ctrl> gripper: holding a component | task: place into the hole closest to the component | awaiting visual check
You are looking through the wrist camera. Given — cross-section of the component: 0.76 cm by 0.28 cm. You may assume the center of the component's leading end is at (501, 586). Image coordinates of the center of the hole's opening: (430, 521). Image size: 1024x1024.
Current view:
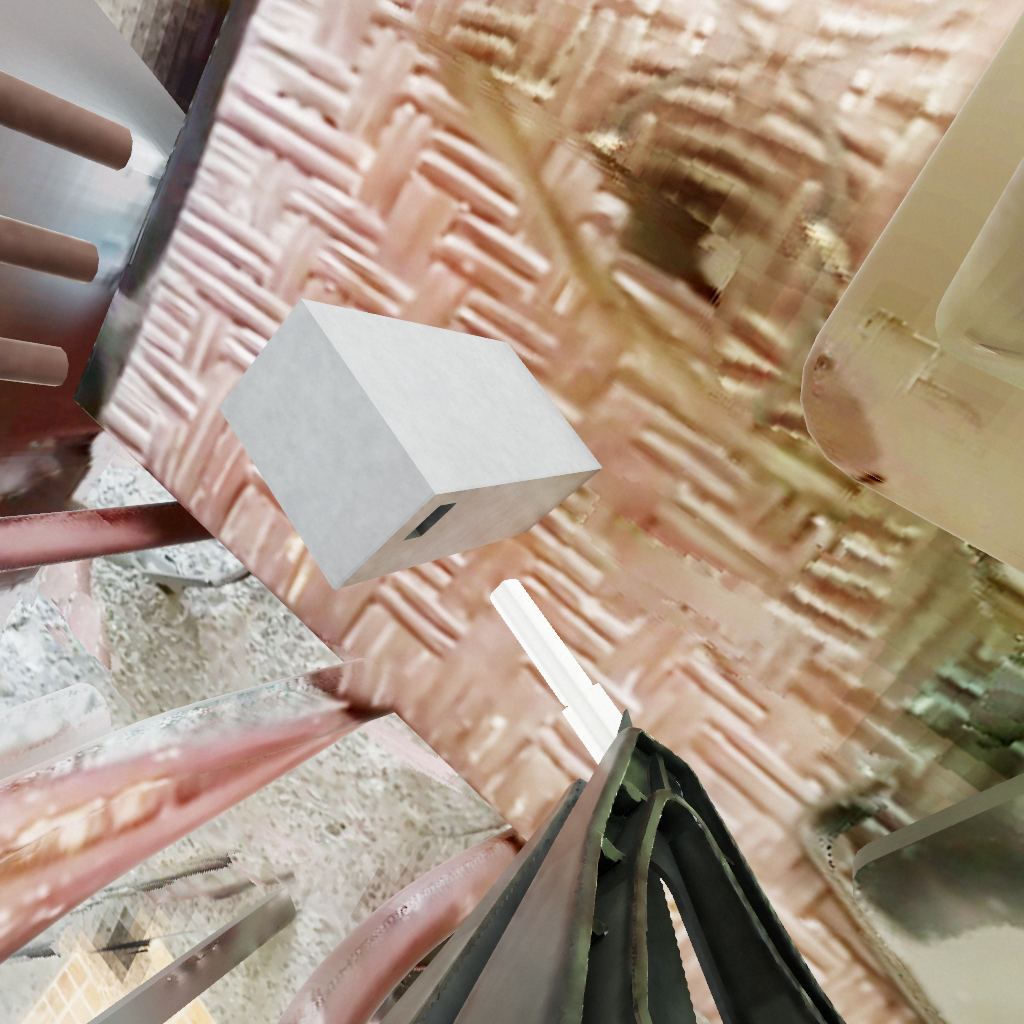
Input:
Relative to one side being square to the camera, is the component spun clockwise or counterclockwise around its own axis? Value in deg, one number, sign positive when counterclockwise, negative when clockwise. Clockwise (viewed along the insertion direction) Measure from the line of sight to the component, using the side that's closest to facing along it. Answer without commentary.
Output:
31

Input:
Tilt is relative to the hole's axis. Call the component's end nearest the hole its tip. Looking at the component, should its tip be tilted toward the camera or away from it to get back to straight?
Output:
toward

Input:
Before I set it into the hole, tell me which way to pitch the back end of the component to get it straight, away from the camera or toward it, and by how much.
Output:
Away from the camera by 10°

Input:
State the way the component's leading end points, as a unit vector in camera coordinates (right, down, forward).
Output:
[-0.56, -0.74, 0.37]

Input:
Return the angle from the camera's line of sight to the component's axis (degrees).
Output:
72

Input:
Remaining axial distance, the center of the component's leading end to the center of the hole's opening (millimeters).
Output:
17.7 mm

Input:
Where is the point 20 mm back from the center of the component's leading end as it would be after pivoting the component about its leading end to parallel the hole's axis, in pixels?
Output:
(565, 679)

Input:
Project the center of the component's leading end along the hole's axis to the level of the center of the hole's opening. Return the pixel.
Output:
(448, 509)

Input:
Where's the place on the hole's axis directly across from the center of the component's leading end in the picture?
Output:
(483, 599)
